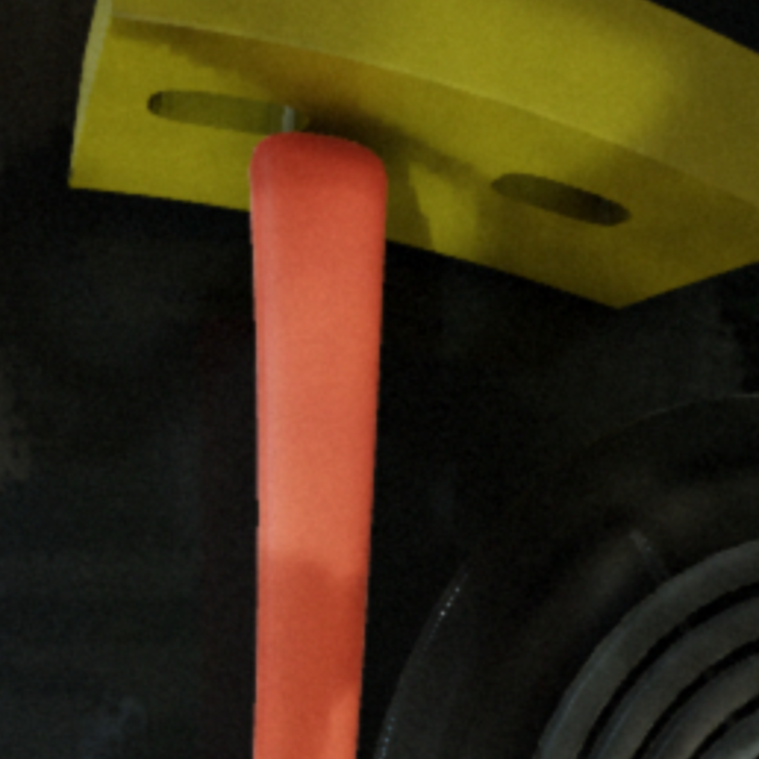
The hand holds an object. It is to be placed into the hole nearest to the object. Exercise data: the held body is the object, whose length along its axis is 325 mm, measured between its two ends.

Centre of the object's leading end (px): (318, 140)
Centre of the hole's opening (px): (227, 113)
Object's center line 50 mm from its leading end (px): (316, 442)
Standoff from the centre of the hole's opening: 4 mm
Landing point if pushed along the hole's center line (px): (319, 120)

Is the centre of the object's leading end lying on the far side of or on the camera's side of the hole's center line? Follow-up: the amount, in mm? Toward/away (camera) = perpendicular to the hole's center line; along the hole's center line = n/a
Camera's side, 1 mm

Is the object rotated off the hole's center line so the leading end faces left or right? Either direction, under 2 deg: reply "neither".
Left
